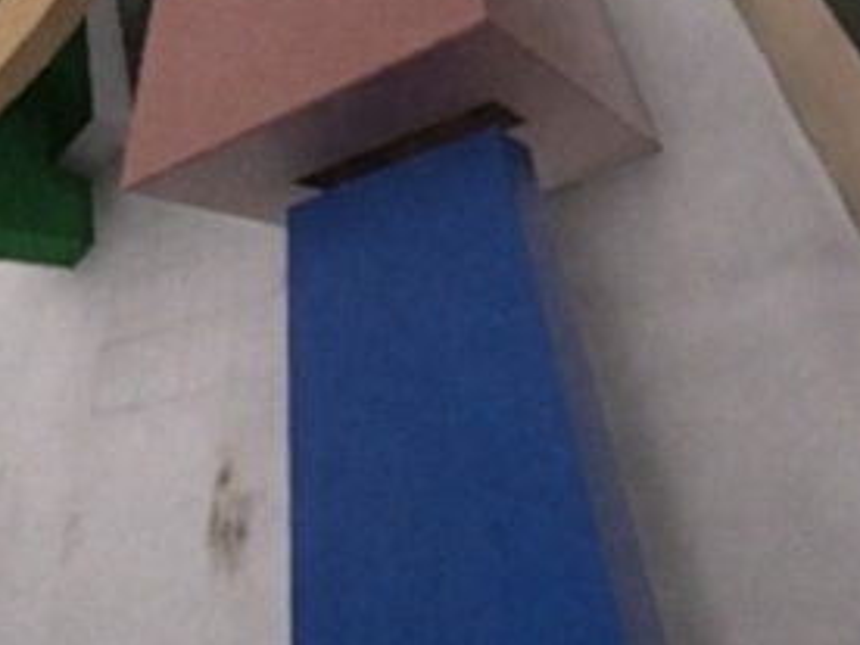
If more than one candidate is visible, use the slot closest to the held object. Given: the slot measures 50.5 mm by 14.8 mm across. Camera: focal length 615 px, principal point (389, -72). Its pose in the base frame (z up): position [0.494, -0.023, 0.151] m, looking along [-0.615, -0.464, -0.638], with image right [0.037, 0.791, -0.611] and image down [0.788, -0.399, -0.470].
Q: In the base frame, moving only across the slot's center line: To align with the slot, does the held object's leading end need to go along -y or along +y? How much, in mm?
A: 1 mm +y
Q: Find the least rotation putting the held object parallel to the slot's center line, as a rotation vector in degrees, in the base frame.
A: [0, 0, -1]
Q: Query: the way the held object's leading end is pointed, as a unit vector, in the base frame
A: [-0.99, -0.10, 0.00]
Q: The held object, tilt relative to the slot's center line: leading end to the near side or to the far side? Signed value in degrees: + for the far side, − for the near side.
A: 1
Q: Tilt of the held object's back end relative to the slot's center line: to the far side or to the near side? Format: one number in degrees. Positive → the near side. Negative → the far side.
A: 1
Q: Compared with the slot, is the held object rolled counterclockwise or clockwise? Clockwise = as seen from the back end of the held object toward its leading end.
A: Clockwise
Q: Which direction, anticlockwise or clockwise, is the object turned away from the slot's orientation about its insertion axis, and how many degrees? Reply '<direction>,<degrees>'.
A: clockwise,3
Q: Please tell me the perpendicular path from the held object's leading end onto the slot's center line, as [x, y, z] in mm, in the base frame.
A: [-0.1, 1.2, 0.1]
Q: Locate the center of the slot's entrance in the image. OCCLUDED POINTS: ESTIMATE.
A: (404, 153)
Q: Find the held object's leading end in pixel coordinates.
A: (402, 177)
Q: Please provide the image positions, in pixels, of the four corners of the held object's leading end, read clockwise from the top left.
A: (284, 206), (496, 124), (529, 145), (327, 218)
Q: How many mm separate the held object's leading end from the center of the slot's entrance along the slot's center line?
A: 4 mm
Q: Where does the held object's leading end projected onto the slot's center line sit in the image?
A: (407, 175)
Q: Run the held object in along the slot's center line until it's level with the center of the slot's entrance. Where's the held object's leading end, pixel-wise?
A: (400, 155)
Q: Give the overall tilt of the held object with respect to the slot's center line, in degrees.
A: 1
